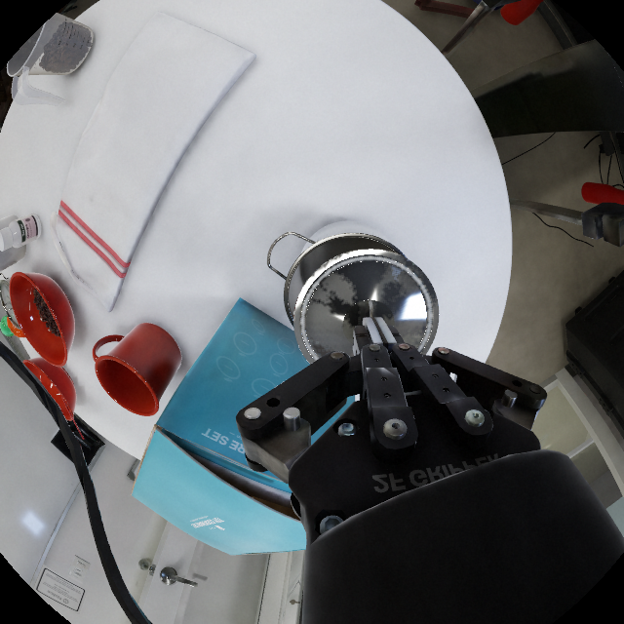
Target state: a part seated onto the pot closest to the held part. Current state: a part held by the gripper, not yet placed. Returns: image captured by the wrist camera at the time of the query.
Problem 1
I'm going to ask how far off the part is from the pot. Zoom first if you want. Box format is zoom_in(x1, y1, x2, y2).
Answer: zoom_in(200, 140, 520, 460)
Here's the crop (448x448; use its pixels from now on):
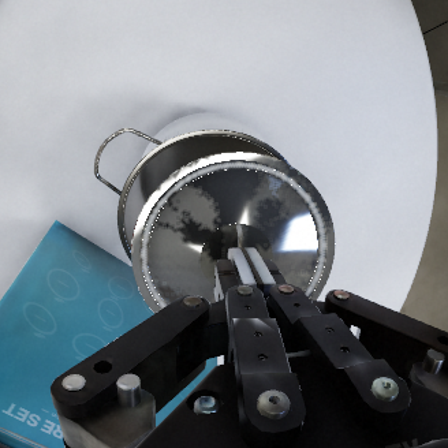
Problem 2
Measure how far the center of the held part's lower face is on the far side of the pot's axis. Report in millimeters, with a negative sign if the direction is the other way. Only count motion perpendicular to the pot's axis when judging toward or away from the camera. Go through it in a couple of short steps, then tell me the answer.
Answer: Leading end at (235,255), pot at (213,225)
Gap along the axis ≈ 13.1 mm
Pushed straight on, it lands at (232,242)
Its miss has a component of 19.7 px to the far side
Scale that way ≈ 1.75 px/mm
Offset = 19.7 / 1.75 = 11.3 mm
=> 11.3
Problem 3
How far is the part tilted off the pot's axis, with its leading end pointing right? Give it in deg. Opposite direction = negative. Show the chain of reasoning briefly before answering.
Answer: Leading end at (235,255)
10 mm back along its center line: (238,263)
If it were straight, that would be at (237,266)
The difference has a component of 1.0 px right
At about 2.18 px/mm, that's 1.0 / 2.18 = 0.5 mm
Its rear end leans asin(0.5 / 10) = 3° that way, so its leading end points left
=> -3
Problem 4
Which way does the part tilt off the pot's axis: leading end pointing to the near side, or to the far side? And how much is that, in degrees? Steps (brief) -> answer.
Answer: If it were straight, the part would be seen about 32° from end-on
It's seen about 23° from end-on
Its rear end leans 32 - 23 = 9° to the near side, so its leading end points to the far side
=> Far side, 9°
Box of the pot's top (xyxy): [117, 129, 307, 302]
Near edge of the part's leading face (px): (220,165)
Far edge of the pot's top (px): (226,301)
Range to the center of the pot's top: 19.0 cm
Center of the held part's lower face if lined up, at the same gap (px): (215,237)
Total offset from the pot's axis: 14.0 mm
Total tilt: 9°
